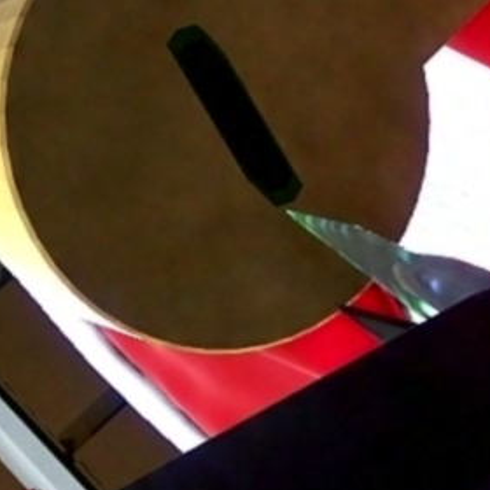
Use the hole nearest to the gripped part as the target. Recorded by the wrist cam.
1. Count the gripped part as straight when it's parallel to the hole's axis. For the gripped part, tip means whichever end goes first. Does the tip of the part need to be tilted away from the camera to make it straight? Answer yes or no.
no
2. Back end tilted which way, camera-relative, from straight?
Toward the camera.
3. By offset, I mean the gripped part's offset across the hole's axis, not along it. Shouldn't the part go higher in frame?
Yes
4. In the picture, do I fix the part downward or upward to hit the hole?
Fix it upward in the picture.
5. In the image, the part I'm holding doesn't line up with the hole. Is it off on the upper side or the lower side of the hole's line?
lower
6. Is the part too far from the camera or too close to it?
Too far from the camera, by 9.4 mm.
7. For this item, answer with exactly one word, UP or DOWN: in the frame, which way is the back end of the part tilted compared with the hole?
DOWN
